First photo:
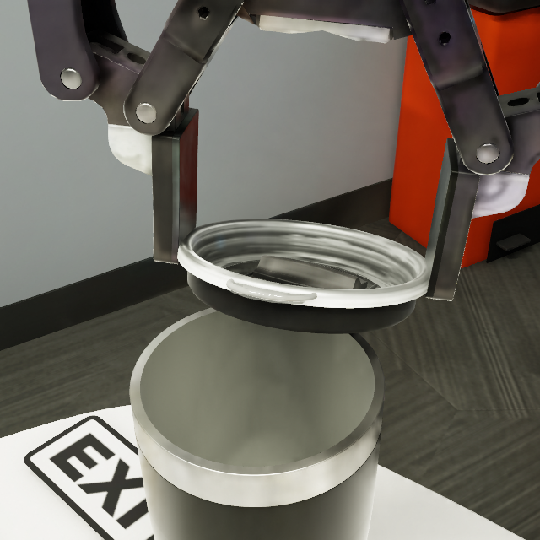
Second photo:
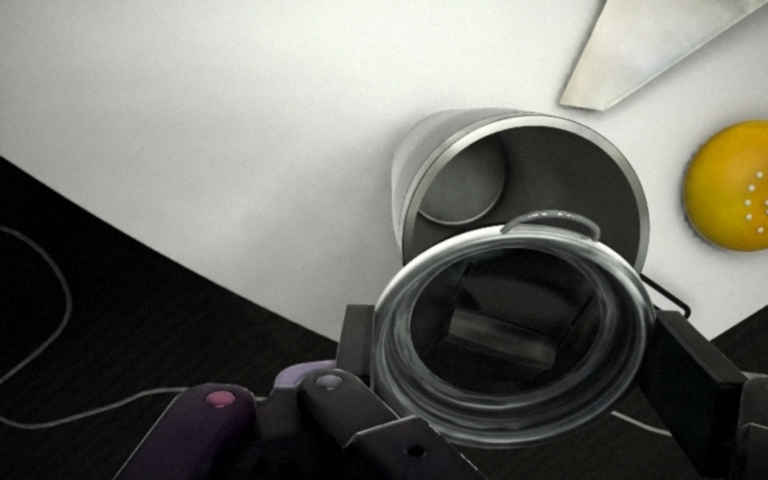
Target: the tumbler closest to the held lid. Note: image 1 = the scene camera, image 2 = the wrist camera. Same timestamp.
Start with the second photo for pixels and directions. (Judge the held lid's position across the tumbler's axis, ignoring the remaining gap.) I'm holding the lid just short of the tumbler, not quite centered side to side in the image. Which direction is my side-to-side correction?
Rightward.
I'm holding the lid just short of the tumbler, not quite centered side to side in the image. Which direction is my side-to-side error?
Leftward.
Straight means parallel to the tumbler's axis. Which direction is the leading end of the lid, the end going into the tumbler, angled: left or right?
right
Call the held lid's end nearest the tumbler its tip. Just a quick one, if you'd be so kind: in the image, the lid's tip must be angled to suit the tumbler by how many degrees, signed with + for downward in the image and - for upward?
+18°
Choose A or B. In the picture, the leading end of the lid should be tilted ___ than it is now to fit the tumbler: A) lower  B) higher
A
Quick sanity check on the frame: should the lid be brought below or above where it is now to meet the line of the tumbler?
Above
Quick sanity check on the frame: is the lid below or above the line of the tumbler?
Below
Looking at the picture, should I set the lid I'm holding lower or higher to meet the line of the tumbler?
higher
